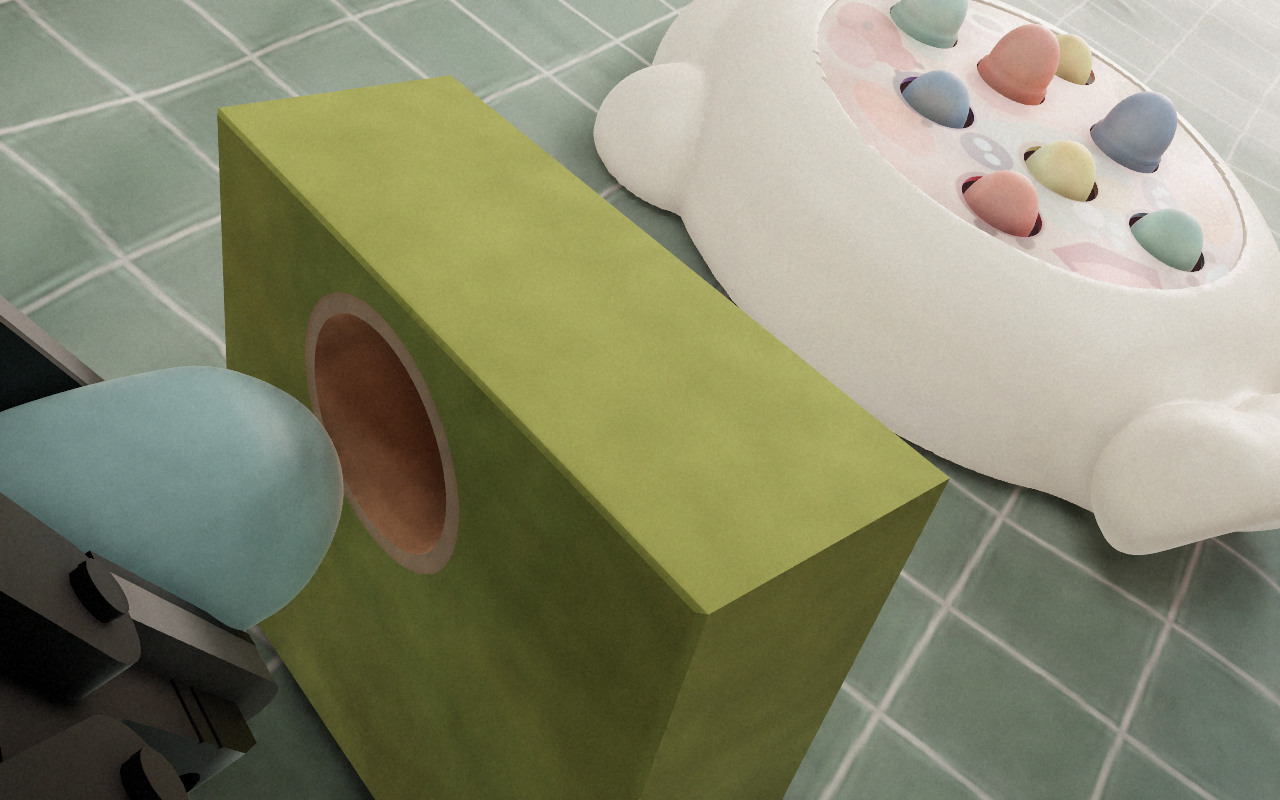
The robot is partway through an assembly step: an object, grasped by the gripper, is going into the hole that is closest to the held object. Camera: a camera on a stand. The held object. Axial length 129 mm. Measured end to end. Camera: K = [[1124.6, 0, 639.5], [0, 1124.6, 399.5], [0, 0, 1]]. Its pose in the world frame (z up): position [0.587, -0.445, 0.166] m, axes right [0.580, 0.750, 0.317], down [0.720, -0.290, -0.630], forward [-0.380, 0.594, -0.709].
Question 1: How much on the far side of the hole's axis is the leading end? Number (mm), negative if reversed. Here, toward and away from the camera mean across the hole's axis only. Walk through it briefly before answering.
Leading end at [329, 452], hole at [376, 435]
Gap along the axis ≈ 7.4 mm
Pushed straight in, it lands at [384, 433]
Its miss has a component of 8.5 px nearer to the camera
Scale that way ≈ 3.28 px/mm
Offset = 8.5 / 3.28 = 2.6 mm
Answer: -2.6
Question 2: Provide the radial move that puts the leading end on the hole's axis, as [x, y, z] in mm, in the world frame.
[-1.4, 0.0, -2.2]
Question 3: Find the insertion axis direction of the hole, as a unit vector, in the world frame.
[0.00, 1.00, 0.00]
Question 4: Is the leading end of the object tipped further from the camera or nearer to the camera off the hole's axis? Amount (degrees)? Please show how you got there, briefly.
If it were straight, the object would be seen about 69° from end-on
It's seen about 70° from end-on
Its rear end leans 70 - 69 = 1° further from the camera, so its leading end points nearer to the camera
Answer: nearer, 1 deg
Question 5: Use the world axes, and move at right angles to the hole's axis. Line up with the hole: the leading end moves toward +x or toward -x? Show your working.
Move toward the bottom of the picture ≈ -0.1 mm, along [0.85, 0.00, -0.52]
Move further from the camera ≈ 2.6 mm, along [-0.52, 0.00, -0.85]
x: -0.1 × 0.85 + 2.6 × -0.52 = -1.4 mm
Answer: -x
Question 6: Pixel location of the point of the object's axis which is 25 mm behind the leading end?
[116, 529]
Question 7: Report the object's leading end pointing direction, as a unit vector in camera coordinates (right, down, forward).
[0.76, -0.30, 0.58]
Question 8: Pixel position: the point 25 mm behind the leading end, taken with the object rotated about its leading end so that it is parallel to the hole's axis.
[116, 526]
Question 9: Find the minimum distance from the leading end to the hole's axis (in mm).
2.6 mm
